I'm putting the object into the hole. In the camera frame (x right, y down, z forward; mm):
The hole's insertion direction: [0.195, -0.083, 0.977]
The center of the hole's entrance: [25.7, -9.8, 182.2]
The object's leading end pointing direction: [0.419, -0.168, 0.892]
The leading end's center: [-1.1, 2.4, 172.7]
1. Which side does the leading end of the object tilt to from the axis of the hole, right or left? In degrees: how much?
right, 14 degrees
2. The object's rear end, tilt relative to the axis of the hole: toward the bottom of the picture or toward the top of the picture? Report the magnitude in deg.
down, 5 degrees
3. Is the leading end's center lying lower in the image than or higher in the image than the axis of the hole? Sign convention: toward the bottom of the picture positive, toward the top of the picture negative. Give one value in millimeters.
11.3
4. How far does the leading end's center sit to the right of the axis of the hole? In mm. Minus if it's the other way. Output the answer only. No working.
-24.2
